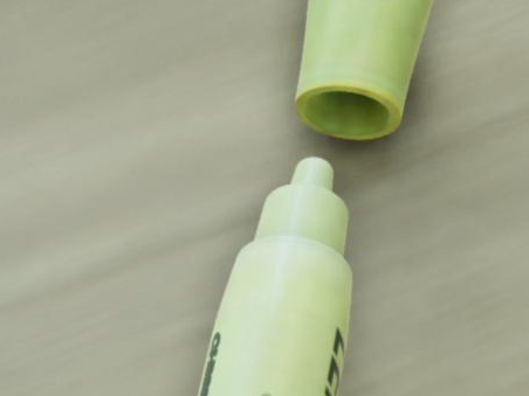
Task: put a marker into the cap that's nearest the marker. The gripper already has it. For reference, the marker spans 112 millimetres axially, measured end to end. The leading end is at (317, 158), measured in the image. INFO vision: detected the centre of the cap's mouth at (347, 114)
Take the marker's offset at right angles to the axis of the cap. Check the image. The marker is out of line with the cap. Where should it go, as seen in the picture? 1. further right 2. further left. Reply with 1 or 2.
1
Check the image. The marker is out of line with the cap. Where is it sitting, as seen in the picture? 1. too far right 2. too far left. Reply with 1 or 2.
2
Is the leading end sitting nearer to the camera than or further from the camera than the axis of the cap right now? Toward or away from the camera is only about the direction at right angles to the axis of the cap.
Nearer
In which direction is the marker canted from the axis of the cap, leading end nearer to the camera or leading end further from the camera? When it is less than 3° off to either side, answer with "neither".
Further
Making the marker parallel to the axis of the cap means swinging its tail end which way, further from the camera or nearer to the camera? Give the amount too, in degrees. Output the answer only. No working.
13° further
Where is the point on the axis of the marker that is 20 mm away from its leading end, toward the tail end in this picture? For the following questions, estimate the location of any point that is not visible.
(292, 276)
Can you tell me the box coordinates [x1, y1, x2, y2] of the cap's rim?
[303, 91, 391, 135]
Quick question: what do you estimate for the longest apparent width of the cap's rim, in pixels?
88
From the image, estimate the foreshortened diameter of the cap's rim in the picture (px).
43
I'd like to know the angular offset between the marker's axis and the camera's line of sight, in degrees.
51
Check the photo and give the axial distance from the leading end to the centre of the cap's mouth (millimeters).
10.7
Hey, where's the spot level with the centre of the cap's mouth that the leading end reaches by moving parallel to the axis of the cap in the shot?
(331, 88)
